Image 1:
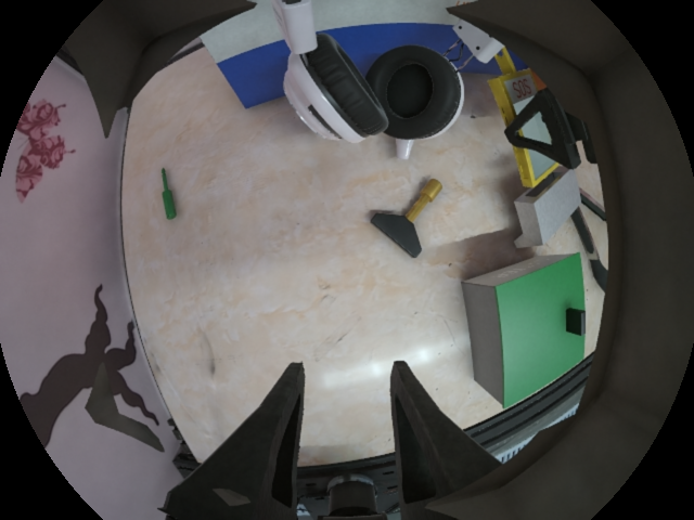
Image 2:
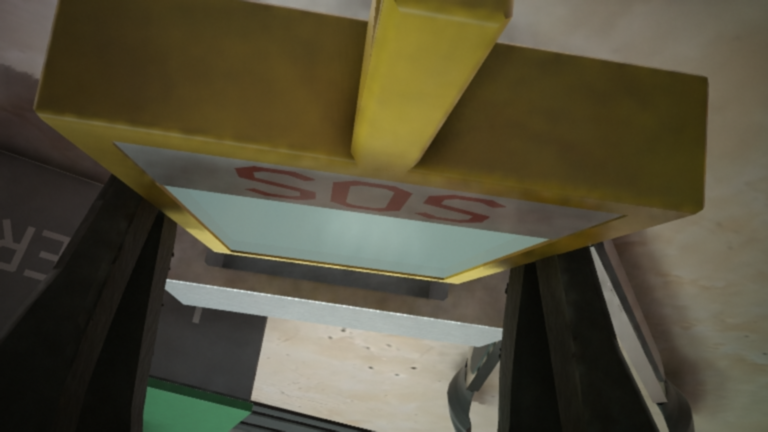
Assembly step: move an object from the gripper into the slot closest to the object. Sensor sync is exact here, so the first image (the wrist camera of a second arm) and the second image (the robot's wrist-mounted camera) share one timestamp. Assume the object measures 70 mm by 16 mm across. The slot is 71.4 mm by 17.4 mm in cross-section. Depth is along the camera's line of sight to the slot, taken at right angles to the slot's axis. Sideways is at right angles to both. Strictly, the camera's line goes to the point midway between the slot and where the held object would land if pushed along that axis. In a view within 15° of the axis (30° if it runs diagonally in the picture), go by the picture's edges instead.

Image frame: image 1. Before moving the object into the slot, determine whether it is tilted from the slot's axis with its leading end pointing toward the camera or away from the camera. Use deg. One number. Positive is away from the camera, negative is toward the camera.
4
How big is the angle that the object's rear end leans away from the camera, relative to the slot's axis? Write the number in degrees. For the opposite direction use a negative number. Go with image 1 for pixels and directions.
-4
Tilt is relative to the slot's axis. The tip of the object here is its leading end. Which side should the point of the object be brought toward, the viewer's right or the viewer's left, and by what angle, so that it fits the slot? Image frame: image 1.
The viewer's right, 5°
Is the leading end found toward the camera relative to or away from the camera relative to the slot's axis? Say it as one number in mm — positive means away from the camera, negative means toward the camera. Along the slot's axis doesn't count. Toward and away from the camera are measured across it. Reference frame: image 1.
3.1
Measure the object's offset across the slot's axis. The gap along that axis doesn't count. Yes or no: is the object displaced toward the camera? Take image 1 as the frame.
No
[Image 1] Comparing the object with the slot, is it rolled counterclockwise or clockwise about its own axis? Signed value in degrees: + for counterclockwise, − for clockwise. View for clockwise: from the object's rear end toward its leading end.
1
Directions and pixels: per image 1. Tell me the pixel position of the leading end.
[542, 175]
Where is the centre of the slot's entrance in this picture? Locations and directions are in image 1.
[545, 183]
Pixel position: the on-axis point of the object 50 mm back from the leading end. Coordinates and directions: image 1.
[532, 133]
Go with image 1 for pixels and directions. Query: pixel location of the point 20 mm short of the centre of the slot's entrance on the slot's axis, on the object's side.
[540, 167]
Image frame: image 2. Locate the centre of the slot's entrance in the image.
[331, 254]
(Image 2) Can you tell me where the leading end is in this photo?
[341, 240]
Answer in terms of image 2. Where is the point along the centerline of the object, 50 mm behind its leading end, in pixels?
[352, 209]
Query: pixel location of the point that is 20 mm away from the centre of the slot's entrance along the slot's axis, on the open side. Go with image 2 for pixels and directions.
[334, 238]
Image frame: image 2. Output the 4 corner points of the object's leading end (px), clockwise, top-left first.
[221, 195], [465, 229], [460, 284], [211, 251]
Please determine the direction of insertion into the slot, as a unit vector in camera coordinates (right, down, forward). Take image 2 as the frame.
[-0.12, 0.27, 0.96]
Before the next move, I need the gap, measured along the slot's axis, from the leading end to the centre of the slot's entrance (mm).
9.5 mm
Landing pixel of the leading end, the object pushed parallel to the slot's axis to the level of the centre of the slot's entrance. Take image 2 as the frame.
[339, 247]
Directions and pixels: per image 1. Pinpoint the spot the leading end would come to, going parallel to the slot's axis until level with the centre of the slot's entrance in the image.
[544, 182]
